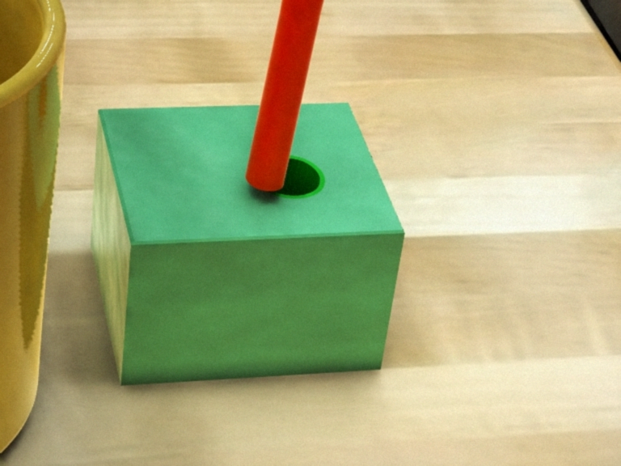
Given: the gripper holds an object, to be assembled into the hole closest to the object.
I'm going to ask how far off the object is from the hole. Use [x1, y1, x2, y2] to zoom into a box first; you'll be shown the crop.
[170, 30, 410, 270]
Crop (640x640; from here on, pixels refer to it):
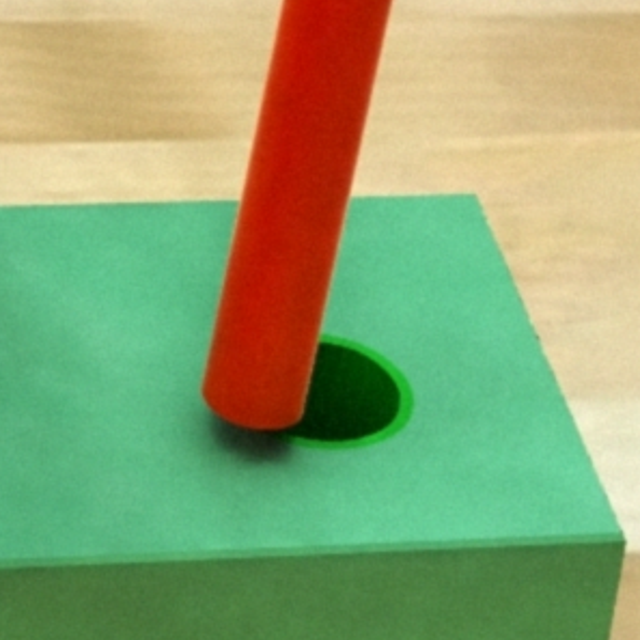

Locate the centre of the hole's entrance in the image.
[317, 390]

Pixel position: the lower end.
[252, 400]

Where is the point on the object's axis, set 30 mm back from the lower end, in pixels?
[315, 101]

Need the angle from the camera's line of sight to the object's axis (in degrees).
60°

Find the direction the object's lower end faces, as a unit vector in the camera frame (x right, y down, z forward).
[-0.19, 0.83, 0.52]

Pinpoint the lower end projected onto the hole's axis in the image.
[321, 359]

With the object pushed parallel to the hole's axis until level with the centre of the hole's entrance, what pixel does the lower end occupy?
[248, 431]

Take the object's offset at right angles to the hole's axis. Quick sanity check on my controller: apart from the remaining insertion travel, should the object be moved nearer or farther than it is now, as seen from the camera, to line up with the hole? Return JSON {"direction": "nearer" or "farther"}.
{"direction": "farther"}

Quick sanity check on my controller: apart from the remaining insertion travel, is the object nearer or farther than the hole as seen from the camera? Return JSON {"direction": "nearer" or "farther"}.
{"direction": "nearer"}

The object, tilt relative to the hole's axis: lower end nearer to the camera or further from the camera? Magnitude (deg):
nearer, 4°

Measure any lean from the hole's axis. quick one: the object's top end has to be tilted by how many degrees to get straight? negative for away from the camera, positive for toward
+4°

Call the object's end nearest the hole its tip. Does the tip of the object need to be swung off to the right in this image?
Yes.

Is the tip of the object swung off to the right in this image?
No.
